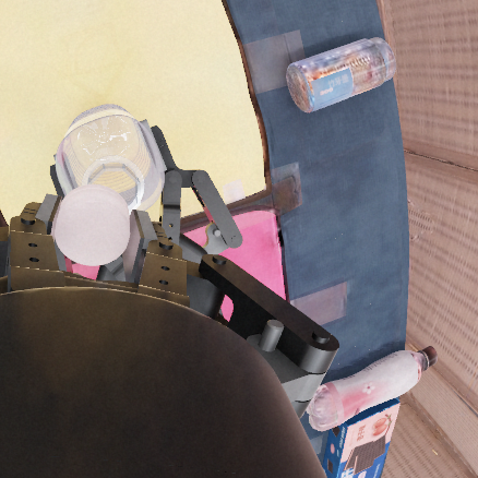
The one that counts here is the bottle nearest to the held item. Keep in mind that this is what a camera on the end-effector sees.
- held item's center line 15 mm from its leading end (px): (92, 233)

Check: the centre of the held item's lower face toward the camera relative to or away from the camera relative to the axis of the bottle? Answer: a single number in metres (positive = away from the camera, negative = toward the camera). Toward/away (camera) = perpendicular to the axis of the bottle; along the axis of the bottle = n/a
0.0064

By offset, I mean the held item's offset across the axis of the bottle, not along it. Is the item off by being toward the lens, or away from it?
Away from the lens, 6.4 mm.
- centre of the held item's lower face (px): (93, 216)
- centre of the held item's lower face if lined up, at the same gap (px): (115, 200)

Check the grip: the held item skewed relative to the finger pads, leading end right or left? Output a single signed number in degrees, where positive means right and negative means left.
0

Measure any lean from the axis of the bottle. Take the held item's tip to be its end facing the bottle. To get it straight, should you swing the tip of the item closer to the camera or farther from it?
farther

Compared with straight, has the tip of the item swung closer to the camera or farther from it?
closer
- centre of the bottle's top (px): (114, 194)

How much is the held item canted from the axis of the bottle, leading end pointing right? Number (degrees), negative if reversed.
4
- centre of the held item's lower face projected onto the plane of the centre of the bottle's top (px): (93, 209)
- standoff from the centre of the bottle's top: 0.0105 m
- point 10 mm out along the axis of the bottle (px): (115, 200)

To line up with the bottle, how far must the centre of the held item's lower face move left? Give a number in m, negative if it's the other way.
-0.0102
